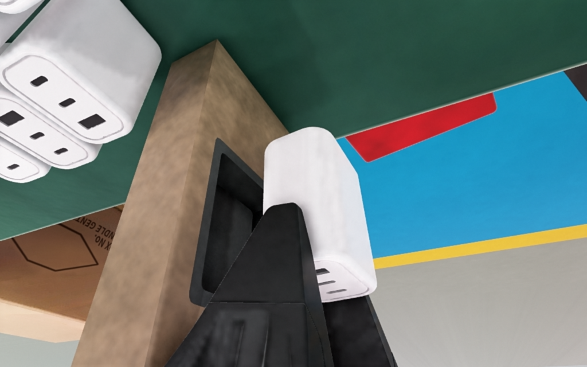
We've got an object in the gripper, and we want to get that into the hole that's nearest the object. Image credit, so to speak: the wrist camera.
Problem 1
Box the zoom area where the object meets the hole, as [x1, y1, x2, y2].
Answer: [160, 77, 450, 367]
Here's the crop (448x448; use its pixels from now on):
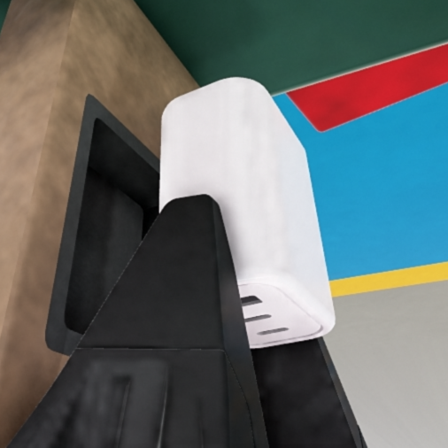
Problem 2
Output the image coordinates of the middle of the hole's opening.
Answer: (138, 246)
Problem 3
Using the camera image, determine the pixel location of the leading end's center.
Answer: (192, 231)
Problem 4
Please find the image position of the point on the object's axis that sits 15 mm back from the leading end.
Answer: (245, 216)
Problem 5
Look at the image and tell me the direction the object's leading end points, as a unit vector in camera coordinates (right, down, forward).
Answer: [-0.88, 0.30, 0.37]
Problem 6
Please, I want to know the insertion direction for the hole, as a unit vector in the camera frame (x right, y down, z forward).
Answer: [-0.89, 0.26, 0.38]
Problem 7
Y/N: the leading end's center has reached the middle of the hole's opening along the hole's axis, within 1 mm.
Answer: No
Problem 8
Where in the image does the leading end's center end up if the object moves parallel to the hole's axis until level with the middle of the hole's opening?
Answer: (142, 243)
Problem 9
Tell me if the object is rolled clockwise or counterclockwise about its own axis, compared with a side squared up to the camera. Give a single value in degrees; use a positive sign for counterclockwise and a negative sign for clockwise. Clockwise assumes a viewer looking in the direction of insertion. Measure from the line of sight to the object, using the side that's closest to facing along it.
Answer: -31.2
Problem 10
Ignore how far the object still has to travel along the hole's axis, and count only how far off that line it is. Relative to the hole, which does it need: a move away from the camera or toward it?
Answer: toward
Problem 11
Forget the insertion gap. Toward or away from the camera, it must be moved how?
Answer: Toward the camera
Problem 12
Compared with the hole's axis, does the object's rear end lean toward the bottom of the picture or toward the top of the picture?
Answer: Up
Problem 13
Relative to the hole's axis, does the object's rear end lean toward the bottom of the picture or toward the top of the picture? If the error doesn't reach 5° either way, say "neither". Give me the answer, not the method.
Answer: neither
